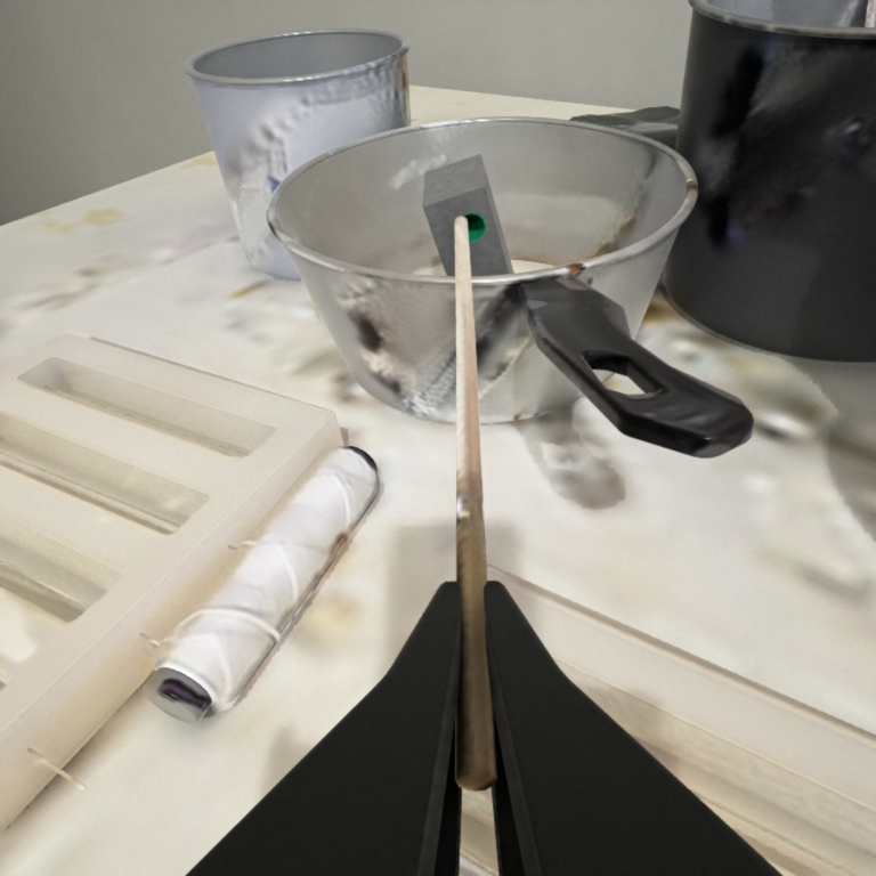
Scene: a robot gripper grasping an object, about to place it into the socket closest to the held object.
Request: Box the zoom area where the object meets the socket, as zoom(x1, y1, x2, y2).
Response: zoom(400, 160, 520, 280)
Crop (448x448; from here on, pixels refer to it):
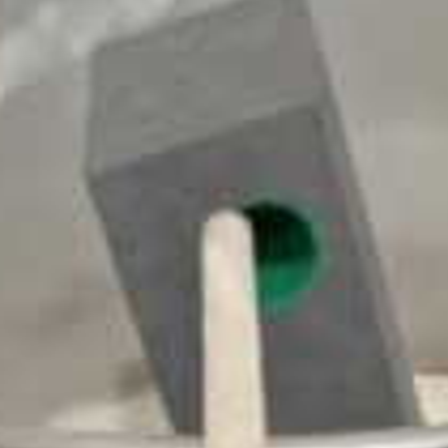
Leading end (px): (227, 233)
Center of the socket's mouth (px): (267, 251)
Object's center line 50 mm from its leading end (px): (231, 400)
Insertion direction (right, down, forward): [0.01, -0.64, 0.77]
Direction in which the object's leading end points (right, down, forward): [0.02, -0.57, 0.82]
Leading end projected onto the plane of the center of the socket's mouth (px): (226, 217)
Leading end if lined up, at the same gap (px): (268, 267)

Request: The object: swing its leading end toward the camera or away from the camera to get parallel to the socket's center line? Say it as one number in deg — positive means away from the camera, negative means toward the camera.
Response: -5

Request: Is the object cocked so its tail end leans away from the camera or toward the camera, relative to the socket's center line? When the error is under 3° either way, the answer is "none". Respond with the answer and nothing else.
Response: Toward

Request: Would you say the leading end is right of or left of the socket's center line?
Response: Left

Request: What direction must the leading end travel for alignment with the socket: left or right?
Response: Right

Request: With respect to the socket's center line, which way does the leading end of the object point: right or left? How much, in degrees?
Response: 0°

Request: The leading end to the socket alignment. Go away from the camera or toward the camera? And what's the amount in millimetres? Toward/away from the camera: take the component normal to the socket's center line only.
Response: Away, 4.2 mm

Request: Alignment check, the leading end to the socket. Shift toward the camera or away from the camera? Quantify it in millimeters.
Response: Away, 4.2 mm
